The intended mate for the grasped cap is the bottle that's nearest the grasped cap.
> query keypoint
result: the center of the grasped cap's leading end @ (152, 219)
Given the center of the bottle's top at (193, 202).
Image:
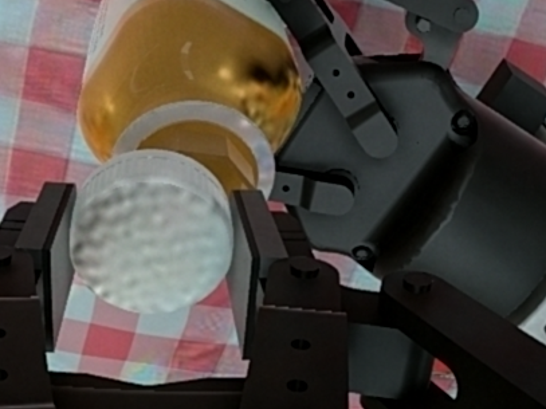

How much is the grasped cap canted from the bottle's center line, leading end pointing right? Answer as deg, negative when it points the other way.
0

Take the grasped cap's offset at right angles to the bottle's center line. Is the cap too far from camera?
No

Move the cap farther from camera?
Yes

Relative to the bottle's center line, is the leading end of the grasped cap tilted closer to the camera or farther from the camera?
farther

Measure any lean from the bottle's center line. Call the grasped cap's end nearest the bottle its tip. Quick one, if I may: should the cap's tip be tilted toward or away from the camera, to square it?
Toward
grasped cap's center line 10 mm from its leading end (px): (151, 242)
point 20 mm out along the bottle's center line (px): (195, 256)

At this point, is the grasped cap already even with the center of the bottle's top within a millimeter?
no
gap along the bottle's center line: 9.7 mm
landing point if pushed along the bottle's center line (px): (153, 194)
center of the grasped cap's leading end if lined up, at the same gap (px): (194, 226)
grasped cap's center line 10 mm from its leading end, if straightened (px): (151, 247)
